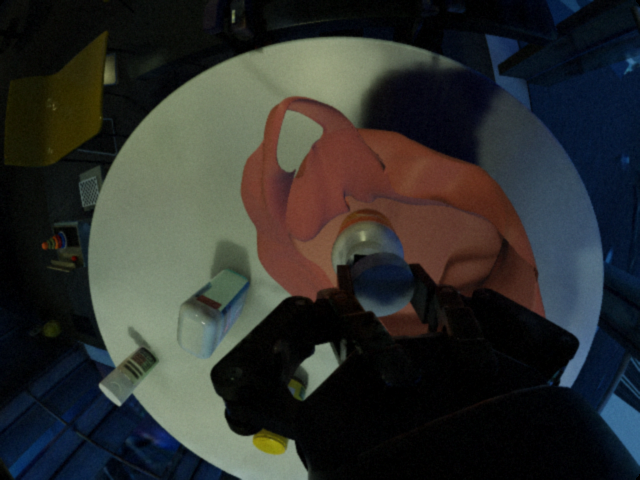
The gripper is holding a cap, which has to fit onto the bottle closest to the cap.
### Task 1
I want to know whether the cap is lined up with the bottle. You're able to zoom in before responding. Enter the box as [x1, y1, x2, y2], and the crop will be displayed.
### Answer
[320, 210, 430, 320]
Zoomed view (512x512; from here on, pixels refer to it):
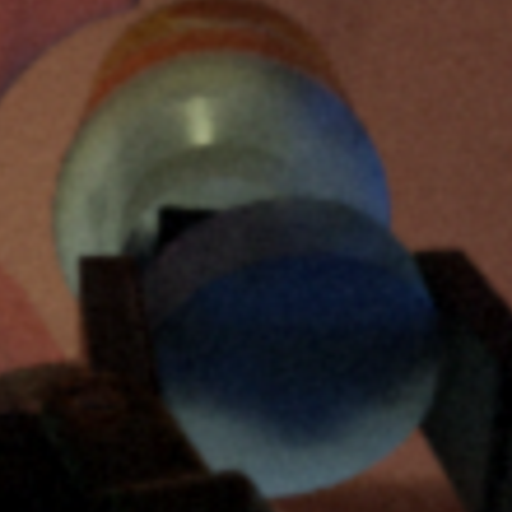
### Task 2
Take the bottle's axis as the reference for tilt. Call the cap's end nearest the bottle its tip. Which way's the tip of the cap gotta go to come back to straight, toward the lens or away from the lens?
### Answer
Away
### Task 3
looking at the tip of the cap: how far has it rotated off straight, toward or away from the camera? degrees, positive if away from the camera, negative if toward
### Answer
-14°
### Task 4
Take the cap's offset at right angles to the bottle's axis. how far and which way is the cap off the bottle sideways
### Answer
6.4 mm right
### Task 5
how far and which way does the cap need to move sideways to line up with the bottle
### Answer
6.4 mm left
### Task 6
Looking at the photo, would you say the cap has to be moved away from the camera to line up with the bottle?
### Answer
Yes
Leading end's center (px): [275, 325]
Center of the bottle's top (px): [224, 279]
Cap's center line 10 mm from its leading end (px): [289, 374]
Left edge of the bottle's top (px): [118, 290]
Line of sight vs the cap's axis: 39°
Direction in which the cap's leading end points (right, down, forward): [0.01, -0.48, 0.88]
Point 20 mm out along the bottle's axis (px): [227, 336]
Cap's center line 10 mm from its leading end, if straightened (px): [280, 359]
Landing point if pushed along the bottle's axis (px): [267, 267]
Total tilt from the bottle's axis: 15°
